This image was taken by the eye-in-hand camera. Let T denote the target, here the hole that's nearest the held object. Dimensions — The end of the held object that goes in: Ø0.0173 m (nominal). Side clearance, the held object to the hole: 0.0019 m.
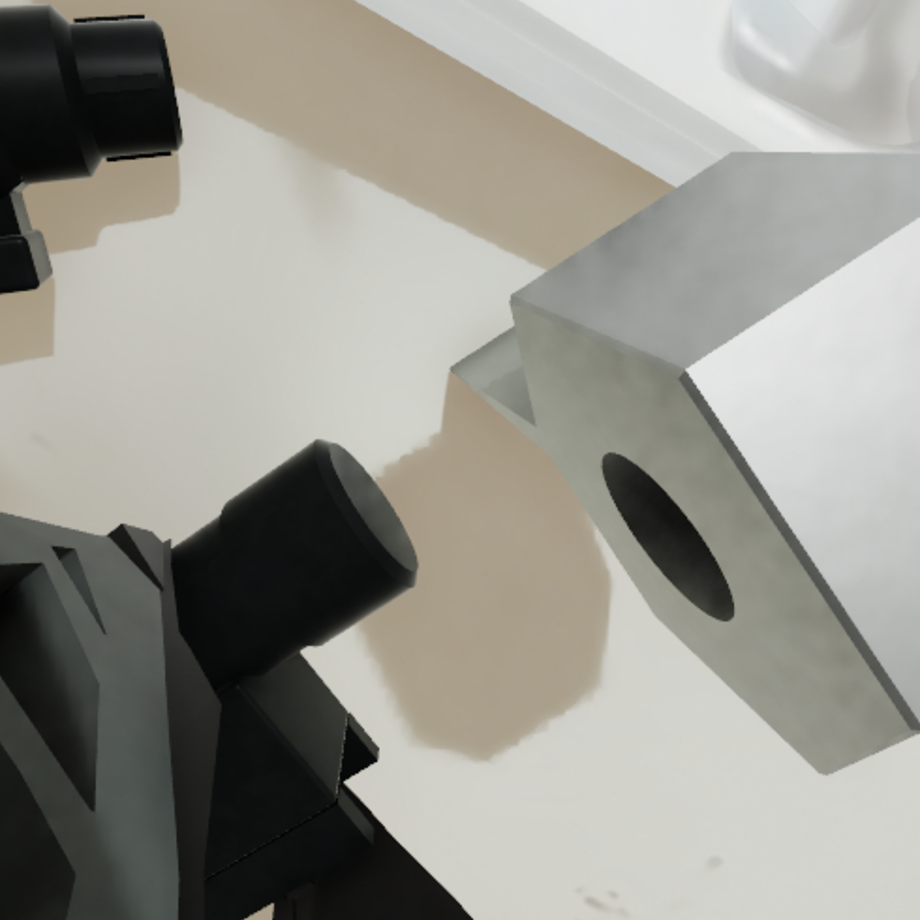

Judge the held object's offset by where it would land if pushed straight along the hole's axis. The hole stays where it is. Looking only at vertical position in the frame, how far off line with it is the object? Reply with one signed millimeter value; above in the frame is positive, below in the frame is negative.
+18.4 mm

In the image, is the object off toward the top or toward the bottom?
Top

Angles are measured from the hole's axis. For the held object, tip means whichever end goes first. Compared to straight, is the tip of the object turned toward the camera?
Yes

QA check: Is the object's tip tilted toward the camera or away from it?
The tip is tilted 10° toward the camera.

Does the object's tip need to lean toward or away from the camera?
It needs to lean away from the camera.

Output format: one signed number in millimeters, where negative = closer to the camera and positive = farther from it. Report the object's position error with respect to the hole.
-8.5

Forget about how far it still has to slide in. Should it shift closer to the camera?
No

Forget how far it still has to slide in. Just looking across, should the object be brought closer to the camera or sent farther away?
farther away
